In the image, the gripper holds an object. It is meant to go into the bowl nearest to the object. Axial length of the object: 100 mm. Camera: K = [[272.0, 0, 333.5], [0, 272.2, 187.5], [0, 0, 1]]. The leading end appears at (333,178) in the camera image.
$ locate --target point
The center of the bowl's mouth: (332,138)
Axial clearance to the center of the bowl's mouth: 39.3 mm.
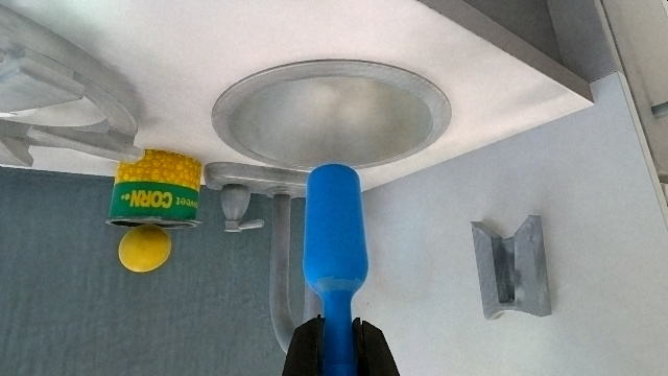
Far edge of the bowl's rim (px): (332,168)
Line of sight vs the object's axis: 52 deg
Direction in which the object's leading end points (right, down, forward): [-0.03, -0.81, 0.58]
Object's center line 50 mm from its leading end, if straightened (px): (335,265)
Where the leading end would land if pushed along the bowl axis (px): (331,119)
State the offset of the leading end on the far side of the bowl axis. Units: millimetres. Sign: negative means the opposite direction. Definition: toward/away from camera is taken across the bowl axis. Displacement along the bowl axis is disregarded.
-29.3
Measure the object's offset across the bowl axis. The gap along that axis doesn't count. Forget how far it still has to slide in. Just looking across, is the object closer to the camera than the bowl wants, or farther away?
closer
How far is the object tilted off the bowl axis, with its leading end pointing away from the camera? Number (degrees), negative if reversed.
22
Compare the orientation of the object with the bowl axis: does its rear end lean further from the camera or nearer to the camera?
Nearer
